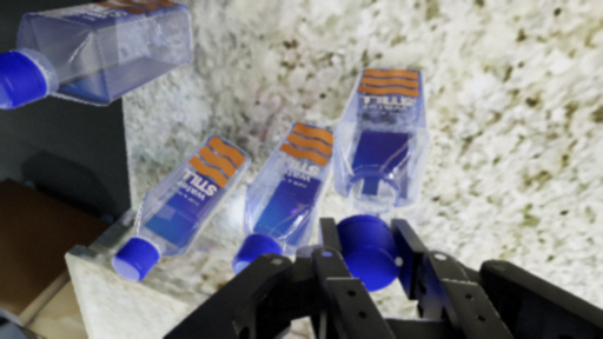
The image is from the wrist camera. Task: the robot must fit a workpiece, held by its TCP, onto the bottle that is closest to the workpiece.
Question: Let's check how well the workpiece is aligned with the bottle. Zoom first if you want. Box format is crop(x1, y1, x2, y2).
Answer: crop(290, 190, 430, 330)
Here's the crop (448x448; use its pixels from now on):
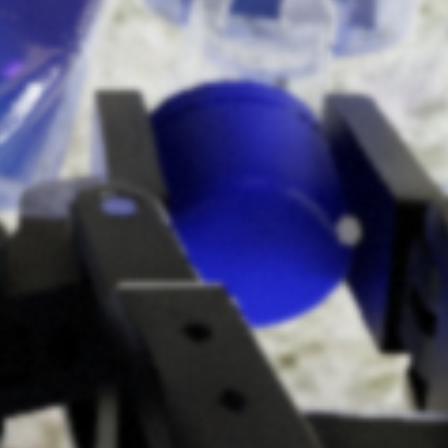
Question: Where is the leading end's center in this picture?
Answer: [226, 157]
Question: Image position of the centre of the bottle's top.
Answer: [251, 89]
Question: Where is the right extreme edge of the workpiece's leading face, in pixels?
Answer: [325, 161]
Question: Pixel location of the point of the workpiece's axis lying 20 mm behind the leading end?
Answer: [246, 253]
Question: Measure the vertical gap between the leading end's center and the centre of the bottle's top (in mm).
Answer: 12.9 mm
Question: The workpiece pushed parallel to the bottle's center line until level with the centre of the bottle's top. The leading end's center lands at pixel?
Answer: [236, 104]
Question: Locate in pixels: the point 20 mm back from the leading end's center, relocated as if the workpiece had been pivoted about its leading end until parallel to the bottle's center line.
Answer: [209, 253]
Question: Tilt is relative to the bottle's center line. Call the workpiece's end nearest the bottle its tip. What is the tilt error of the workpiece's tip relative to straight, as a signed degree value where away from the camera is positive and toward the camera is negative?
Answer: +3.0°
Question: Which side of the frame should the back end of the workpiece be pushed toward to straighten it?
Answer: Left
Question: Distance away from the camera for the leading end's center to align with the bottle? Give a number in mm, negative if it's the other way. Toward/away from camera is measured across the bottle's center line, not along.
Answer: -3.9
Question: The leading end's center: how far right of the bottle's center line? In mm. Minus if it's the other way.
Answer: -2.0
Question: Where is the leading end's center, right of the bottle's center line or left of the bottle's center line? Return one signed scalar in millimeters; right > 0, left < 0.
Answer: -2.0
